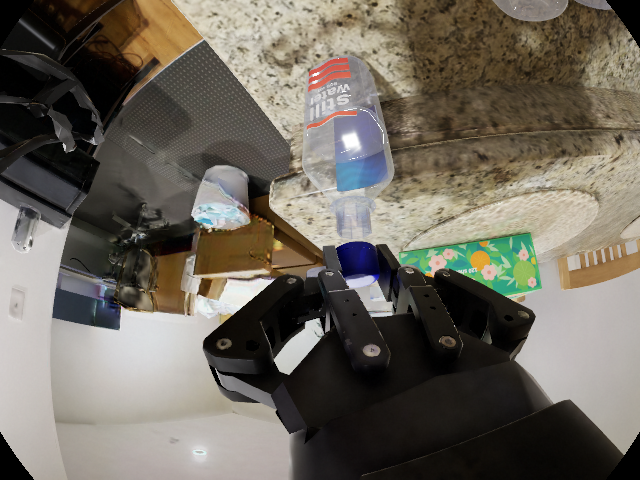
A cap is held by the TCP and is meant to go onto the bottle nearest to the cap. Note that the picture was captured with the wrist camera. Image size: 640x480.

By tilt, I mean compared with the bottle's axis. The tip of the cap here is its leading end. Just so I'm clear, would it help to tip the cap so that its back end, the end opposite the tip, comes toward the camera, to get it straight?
No
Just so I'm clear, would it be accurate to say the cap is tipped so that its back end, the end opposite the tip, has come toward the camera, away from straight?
Yes
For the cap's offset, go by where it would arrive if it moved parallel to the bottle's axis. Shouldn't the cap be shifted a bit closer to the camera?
Yes
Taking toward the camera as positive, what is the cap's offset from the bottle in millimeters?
-3 mm
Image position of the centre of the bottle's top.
(354,233)
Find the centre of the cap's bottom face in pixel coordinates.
(354,252)
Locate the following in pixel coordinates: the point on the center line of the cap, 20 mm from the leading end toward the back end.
(357,280)
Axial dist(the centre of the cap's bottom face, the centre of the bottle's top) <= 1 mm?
No
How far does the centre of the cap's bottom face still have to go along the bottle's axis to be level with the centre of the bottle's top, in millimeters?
13 mm
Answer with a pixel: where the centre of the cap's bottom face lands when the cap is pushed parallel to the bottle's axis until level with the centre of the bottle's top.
(353,234)
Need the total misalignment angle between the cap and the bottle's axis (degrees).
11.0°
